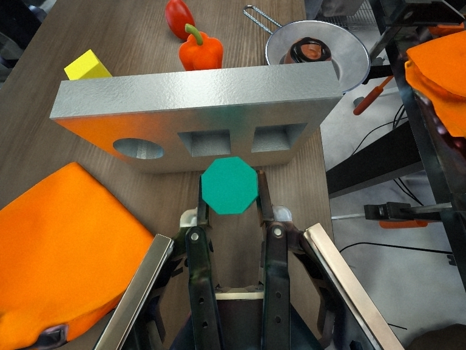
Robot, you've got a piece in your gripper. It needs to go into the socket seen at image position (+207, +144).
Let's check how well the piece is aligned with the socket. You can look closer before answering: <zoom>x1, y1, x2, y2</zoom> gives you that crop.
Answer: <zoom>150, 70, 320, 240</zoom>
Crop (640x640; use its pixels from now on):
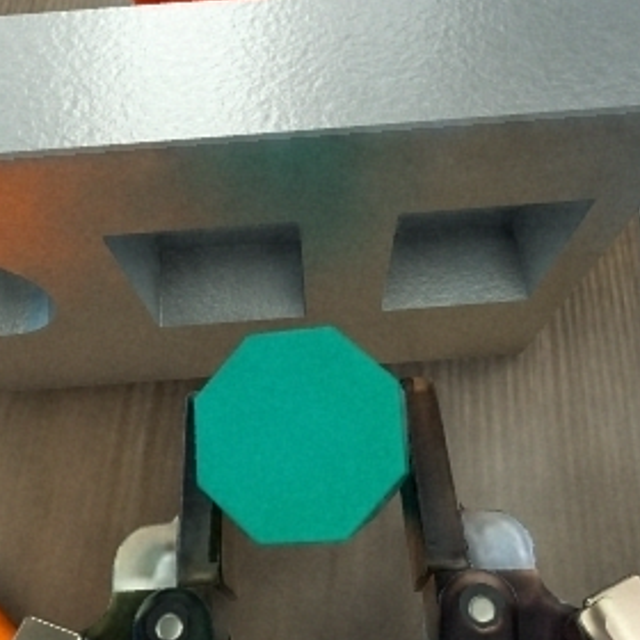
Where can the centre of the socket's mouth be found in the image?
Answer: (218, 282)
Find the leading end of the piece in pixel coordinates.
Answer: (313, 350)
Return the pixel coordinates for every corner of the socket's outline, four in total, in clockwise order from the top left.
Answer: (100, 236), (299, 221), (306, 316), (158, 327)
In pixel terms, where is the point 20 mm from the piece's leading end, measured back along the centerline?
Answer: (319, 447)
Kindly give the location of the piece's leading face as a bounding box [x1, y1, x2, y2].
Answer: [239, 324, 368, 369]
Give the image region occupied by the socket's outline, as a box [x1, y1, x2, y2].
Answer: [100, 221, 306, 327]
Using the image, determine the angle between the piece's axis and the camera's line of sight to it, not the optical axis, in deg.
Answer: 79
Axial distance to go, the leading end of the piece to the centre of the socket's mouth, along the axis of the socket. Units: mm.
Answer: 18.7 mm
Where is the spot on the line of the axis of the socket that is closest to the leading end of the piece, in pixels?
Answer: (220, 361)
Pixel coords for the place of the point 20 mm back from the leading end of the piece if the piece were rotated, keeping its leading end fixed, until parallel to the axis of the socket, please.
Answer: (320, 444)
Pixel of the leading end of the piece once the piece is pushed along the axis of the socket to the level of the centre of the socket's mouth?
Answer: (307, 270)
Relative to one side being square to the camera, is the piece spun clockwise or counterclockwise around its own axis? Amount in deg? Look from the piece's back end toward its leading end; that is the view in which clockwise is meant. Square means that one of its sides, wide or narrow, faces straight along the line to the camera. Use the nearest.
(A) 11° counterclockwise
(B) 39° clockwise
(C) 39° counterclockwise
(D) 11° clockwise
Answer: A
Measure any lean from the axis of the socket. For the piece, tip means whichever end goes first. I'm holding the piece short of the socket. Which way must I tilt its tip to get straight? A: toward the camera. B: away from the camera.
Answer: B
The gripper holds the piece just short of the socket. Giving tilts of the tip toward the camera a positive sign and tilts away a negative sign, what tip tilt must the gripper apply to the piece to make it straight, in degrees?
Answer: -11°
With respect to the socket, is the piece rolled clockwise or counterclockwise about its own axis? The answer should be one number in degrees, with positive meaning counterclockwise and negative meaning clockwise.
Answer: 12
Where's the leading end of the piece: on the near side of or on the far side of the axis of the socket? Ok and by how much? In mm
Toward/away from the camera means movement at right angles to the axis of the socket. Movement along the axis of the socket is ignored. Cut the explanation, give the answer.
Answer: 3.6 mm to the near side
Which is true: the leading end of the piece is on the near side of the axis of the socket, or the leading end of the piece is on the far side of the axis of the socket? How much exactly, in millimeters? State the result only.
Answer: 3.6 mm to the near side
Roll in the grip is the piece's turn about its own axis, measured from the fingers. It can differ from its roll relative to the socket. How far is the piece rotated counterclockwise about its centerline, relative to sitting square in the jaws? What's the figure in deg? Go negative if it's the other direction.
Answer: 12
